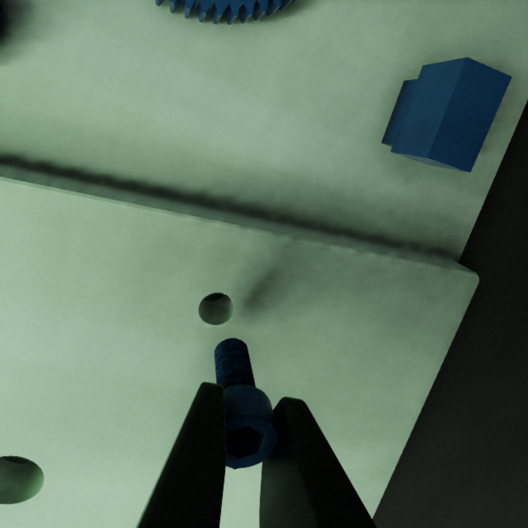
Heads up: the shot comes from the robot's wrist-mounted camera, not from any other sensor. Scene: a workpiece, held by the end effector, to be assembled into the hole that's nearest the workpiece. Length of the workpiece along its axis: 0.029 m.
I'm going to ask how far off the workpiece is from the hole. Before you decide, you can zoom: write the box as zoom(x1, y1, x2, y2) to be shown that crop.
zoom(50, 250, 280, 480)
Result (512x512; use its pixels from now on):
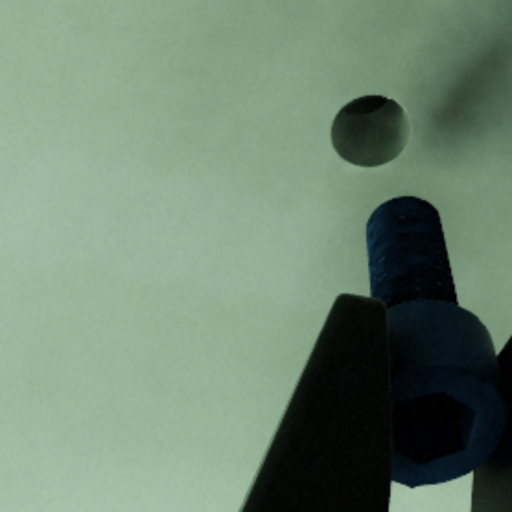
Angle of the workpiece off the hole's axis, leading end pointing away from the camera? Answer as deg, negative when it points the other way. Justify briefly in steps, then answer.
Leading end at [403, 225]
20 mm back along its center line: [419, 354]
If it were straight, that would be at [434, 349]
The difference has a component of 0.9 px further from the camera
At about 9.02 px/mm, that's 0.9 / 9.02 = 0.1 mm
Its tail end leans asin(0.1 / 20) = 0° that way
Final answer: 0
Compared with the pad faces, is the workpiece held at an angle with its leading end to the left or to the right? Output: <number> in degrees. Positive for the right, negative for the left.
1
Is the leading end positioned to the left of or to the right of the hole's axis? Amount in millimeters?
right, 0.9 mm
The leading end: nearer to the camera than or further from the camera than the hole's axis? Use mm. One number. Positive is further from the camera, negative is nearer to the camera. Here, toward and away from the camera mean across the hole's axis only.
6.8
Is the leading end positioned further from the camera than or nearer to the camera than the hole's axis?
further
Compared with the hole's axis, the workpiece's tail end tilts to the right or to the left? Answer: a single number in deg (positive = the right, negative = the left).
-4
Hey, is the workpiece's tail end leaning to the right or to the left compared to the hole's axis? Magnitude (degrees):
left, 4°
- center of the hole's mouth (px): [371, 131]
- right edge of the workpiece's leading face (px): [440, 216]
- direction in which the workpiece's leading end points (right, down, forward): [-0.15, -0.37, 0.92]
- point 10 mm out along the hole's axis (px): [381, 174]
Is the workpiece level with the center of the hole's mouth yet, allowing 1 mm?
no
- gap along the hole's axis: 9.8 mm
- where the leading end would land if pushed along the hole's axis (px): [391, 179]
